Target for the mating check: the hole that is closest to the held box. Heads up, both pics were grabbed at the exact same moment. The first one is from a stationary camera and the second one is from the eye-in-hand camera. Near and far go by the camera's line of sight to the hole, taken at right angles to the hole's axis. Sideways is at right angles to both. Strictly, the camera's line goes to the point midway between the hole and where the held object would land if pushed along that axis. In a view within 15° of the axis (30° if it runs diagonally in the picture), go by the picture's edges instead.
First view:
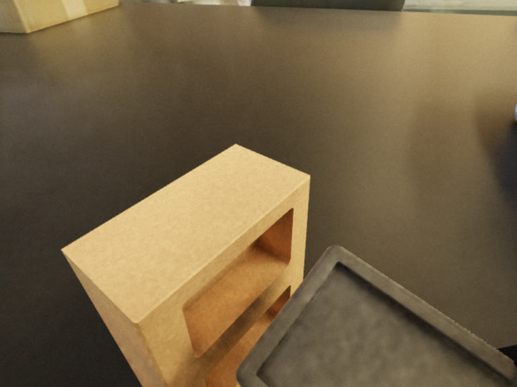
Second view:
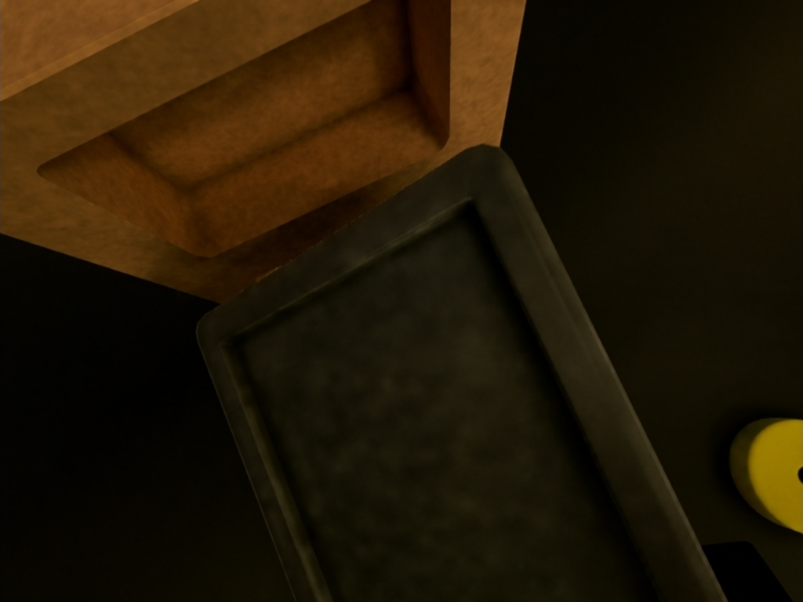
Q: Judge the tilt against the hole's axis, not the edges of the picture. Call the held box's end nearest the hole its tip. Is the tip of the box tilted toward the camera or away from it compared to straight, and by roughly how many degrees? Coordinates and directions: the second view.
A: Toward the camera, 7°
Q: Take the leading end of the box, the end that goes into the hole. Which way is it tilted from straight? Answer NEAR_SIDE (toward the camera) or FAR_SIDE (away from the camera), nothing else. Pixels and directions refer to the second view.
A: NEAR_SIDE
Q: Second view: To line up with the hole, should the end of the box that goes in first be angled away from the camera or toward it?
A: away
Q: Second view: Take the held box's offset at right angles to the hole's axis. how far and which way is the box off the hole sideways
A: 4.4 mm right
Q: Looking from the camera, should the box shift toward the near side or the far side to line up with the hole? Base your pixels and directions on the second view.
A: Near side
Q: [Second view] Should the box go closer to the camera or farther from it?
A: Closer
